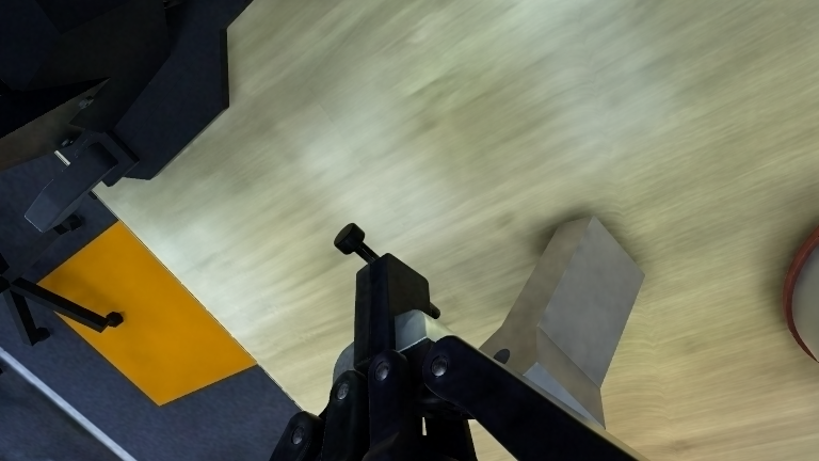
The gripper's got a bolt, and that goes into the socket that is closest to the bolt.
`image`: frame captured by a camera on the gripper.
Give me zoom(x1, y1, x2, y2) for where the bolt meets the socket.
zoom(410, 300, 540, 430)
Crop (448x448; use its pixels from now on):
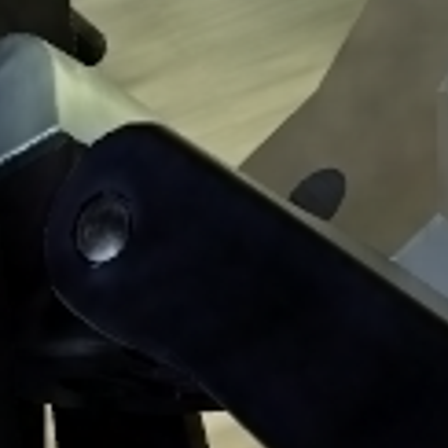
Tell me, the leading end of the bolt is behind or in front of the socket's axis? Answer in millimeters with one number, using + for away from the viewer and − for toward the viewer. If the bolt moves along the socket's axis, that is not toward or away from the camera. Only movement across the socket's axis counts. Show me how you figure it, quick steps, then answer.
Leading end at [95, 54], socket at [313, 202]
Gap along the axis ≈ 31.3 mm
Pushed straight in, it lands at [288, 236]
Its miss has a component of 4.8 px toward the viewer
Scale that way ≈ 5.14 px/mm
Offset = 4.8 / 5.14 = 0.9 mm
Answer: -0.9
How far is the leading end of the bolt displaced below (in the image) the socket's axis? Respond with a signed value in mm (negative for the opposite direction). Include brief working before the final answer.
Leading end at [95, 54], socket at [313, 202]
Gap along the axis ≈ 31.3 mm
Pushed straight in, it lands at [288, 236]
Its miss has a component of 41.8 px toward the bottom of the picture
Scale that way ≈ 9.11 px/mm
Offset = 41.8 / 9.11 = 4.6 mm
Answer: 4.6
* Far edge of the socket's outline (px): [295, 186]
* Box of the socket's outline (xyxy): [280, 167, 345, 238]
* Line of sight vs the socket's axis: 58°
